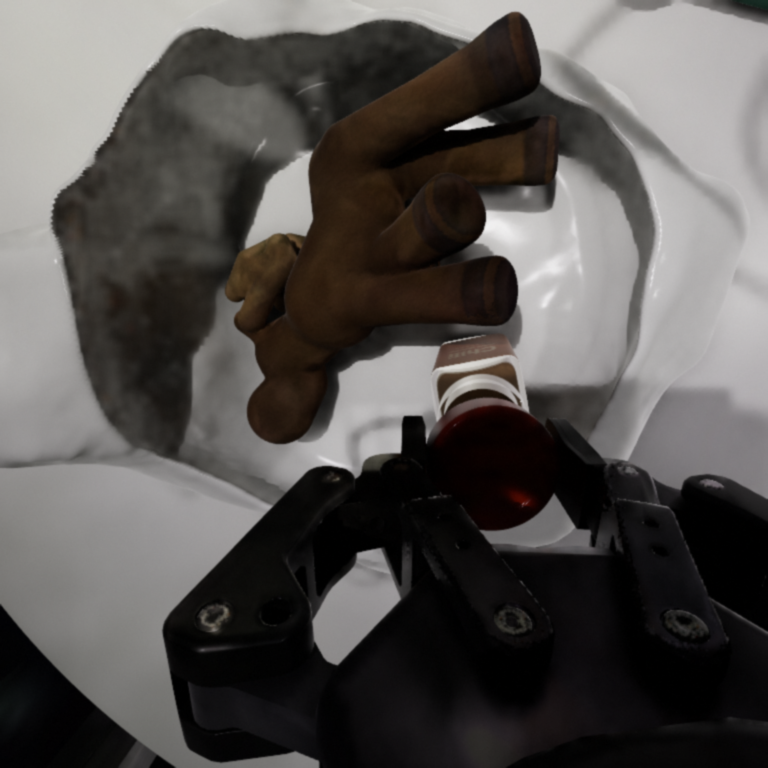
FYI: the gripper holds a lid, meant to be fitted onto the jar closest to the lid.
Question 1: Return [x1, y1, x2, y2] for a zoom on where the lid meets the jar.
[330, 310, 570, 550]
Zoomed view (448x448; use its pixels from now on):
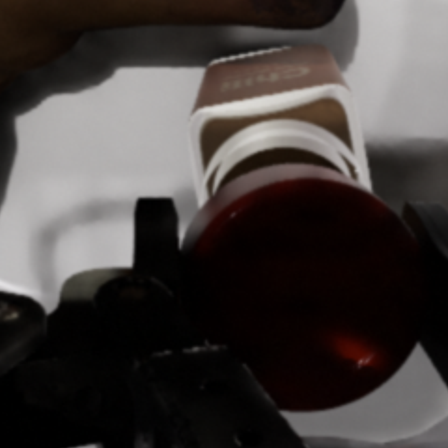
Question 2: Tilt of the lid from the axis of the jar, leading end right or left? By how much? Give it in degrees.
left, 9°
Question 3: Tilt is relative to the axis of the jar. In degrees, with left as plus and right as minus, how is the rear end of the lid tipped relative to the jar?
-9°
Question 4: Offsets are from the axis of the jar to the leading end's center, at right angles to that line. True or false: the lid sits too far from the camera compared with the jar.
True
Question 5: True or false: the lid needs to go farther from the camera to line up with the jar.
False
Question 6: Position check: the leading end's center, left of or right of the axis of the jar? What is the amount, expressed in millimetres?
right, 0.3 mm
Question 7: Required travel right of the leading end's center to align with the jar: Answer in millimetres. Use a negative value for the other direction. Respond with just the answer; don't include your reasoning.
-0.3
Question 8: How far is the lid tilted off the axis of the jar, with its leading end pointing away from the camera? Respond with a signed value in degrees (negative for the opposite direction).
+6
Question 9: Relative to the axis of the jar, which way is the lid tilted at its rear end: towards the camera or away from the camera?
towards
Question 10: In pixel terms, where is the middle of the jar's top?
x=284, y=216
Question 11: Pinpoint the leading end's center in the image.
x=290, y=274
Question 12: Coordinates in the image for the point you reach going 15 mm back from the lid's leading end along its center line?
x=306, y=300
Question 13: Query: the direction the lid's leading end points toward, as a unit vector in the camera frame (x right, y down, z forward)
[0.04, -0.15, 0.99]
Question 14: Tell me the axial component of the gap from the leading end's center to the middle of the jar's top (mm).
26.8 mm
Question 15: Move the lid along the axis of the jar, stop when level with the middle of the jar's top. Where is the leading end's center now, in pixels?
x=286, y=224
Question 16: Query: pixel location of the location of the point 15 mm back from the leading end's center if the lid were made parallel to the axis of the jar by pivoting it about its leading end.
x=293, y=308
